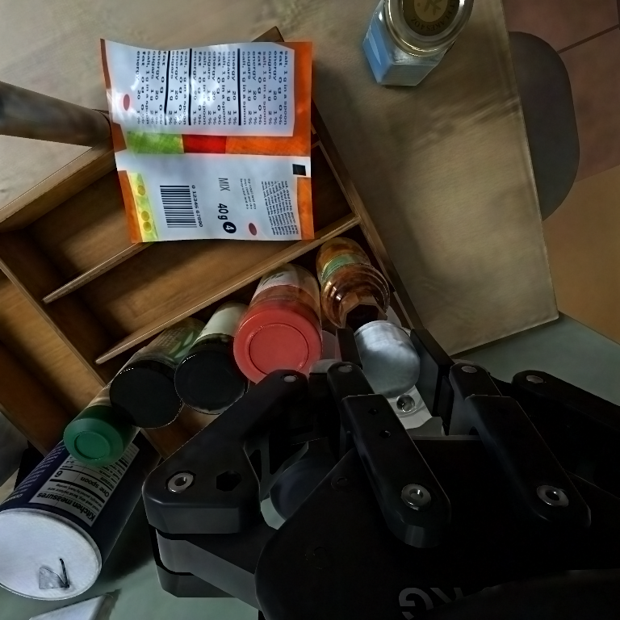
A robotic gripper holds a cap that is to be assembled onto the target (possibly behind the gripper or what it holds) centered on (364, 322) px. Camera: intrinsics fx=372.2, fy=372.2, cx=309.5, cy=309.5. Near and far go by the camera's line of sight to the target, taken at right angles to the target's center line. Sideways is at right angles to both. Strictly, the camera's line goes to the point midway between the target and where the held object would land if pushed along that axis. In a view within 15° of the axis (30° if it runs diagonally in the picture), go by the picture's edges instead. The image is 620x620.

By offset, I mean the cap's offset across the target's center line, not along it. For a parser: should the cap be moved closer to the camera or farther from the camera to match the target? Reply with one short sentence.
It should be moved closer to the camera.
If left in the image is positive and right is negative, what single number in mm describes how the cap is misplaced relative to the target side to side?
-1.8 mm
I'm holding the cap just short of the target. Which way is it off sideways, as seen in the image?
Right.
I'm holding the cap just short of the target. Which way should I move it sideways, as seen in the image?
Left.
